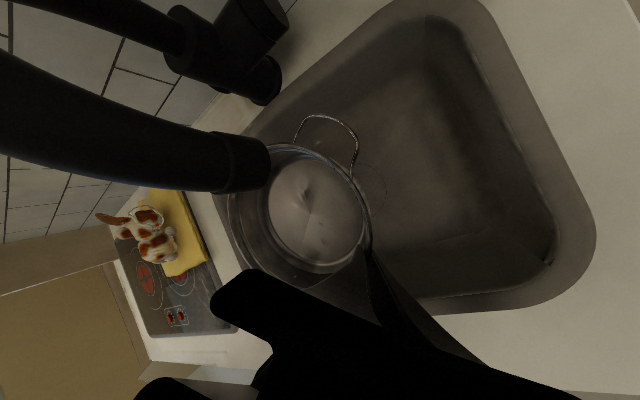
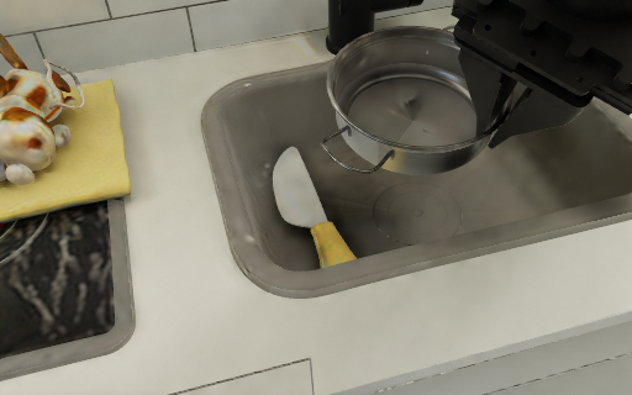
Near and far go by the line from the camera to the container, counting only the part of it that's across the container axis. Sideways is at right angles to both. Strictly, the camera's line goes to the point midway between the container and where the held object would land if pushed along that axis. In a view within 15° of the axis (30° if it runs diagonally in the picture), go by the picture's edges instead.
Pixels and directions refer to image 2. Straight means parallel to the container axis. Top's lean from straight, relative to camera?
5° toward the camera.

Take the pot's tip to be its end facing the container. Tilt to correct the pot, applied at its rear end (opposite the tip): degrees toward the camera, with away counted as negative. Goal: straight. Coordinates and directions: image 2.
-5°

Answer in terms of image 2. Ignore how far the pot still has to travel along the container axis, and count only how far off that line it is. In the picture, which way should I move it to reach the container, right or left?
right

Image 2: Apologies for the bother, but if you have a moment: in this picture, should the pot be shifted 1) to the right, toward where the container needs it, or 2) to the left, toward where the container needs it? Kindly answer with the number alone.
1

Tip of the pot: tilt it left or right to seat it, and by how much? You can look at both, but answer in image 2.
Right by 3°

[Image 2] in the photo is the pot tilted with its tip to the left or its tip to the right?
left

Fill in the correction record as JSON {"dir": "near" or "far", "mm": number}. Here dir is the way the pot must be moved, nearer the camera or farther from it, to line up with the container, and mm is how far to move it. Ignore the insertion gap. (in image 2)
{"dir": "far", "mm": 4.7}

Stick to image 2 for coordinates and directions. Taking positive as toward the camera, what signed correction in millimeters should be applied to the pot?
-4.7 mm
